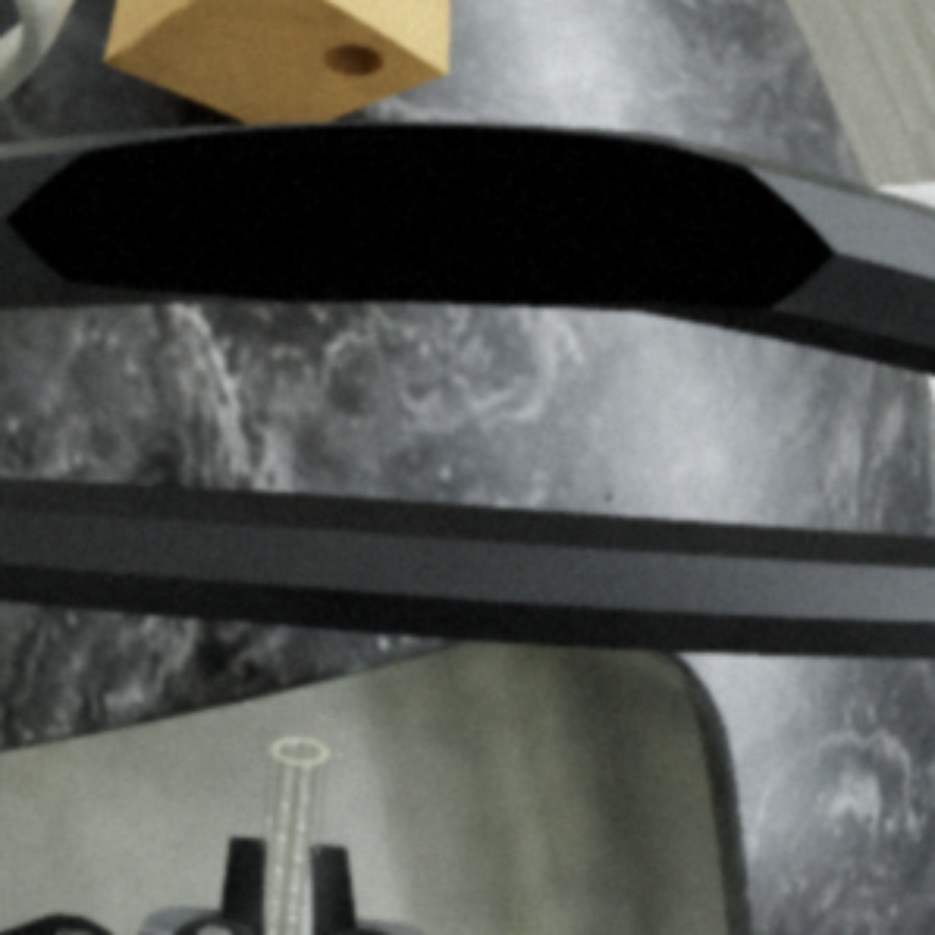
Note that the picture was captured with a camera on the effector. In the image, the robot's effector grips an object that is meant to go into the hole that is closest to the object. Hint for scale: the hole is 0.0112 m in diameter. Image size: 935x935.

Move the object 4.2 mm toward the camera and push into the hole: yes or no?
No. Swing the object's rear end 14 degrees toward the camera, pivoting on its leading end. Then make that move, and guide it straight in.
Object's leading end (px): [299, 750]
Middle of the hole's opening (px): [353, 60]
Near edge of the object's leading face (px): [298, 764]
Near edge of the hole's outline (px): [354, 44]
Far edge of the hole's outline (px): [352, 75]
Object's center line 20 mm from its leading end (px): [290, 845]
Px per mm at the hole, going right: 5.4
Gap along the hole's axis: 124.8 mm
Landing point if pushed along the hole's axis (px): [354, 72]
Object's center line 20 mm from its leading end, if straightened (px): [289, 857]
